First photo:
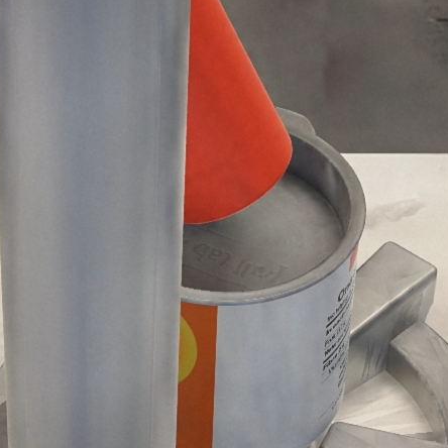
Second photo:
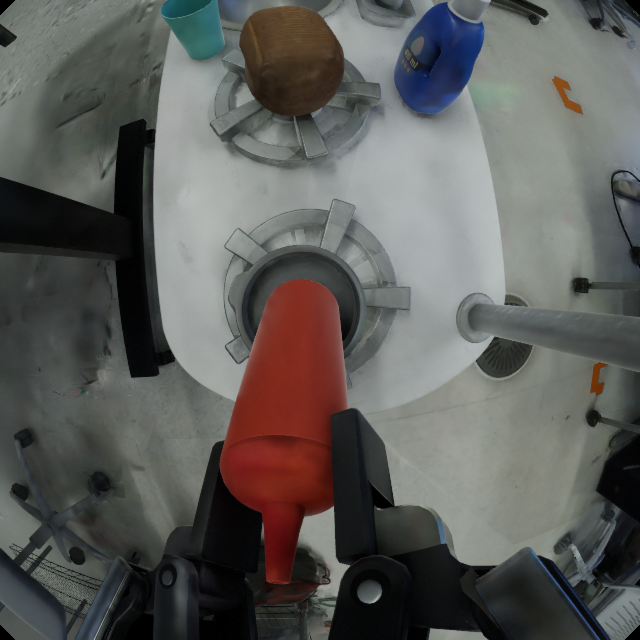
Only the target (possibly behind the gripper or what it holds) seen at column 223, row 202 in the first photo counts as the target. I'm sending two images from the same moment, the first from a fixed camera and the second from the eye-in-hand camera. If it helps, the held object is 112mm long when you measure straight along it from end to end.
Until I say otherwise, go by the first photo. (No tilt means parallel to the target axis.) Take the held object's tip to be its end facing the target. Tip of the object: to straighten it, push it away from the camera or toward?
Away
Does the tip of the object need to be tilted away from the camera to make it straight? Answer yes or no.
yes
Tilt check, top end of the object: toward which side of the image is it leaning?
Left
